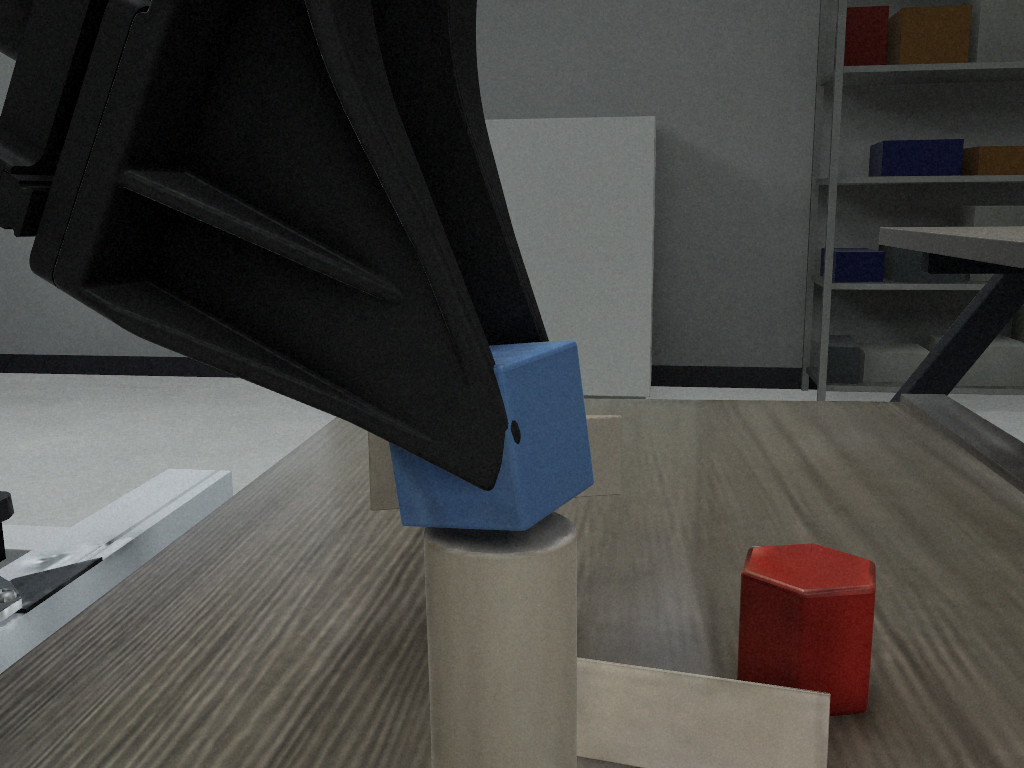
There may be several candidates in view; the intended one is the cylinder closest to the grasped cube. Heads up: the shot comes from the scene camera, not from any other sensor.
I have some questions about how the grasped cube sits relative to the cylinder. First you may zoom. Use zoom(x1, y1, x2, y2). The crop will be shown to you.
zoom(290, 360, 600, 670)
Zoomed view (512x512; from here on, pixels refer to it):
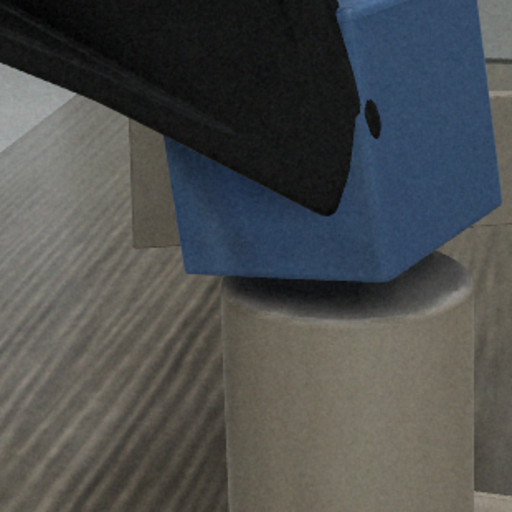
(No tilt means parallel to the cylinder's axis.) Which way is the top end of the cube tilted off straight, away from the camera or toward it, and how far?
Away from the camera, 2 degrees
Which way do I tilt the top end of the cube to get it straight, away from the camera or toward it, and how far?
Toward the camera, 2 degrees
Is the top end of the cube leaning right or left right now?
Left
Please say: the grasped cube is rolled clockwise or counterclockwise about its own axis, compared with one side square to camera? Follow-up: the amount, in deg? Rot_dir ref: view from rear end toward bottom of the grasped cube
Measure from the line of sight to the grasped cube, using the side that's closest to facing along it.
32° clockwise
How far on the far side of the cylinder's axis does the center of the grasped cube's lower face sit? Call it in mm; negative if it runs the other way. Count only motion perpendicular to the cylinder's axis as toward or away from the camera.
0.7
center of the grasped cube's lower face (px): [348, 238]
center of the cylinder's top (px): [347, 274]
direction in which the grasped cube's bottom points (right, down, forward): [0.13, 0.98, 0.15]
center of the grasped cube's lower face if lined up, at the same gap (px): [347, 240]
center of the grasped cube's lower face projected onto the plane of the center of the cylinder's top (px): [348, 272]
